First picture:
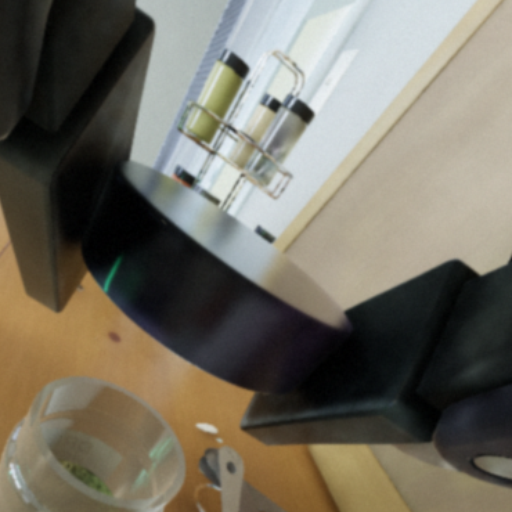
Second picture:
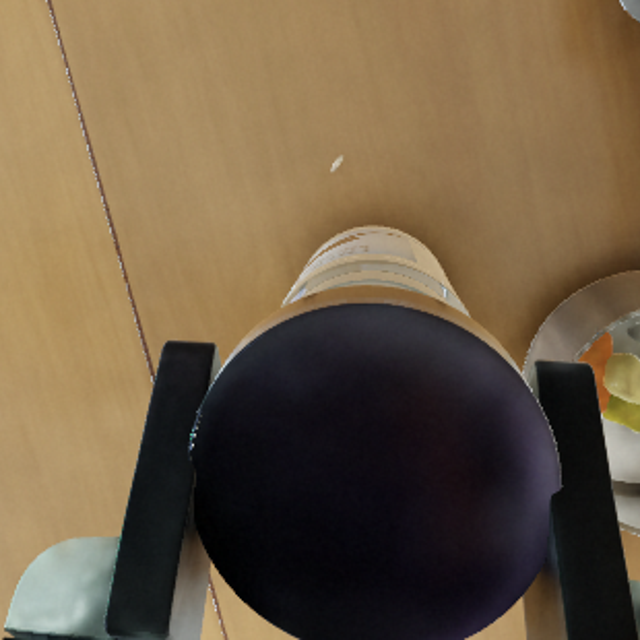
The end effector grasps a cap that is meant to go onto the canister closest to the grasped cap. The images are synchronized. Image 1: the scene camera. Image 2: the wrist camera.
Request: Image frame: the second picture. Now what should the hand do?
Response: Shift the cap 1.9 mm away from the camera. Then slide it straight on.
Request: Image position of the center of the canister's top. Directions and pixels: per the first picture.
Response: (114, 434)
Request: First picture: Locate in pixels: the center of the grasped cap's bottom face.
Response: (197, 305)
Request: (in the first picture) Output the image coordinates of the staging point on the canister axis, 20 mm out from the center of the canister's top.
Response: (158, 369)
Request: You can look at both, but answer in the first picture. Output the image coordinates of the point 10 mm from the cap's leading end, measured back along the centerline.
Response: (233, 252)
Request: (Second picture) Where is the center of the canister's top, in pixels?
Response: (371, 387)
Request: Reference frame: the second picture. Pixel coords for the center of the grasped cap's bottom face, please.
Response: (368, 448)
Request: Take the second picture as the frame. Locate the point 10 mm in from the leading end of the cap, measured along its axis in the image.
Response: (367, 480)
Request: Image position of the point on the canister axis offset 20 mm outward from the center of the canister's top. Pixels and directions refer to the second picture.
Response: (371, 426)
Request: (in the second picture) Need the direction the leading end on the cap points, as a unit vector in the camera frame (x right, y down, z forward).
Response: [0.14, -0.13, 0.98]
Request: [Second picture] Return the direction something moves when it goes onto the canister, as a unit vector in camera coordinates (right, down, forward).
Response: [0.14, -0.11, 0.98]
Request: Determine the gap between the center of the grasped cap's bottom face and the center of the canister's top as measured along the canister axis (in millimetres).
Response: 33.6 mm
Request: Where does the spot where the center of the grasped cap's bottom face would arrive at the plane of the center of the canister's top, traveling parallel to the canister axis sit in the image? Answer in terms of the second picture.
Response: (369, 377)
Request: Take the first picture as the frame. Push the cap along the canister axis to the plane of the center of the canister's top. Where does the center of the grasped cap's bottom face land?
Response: (115, 429)
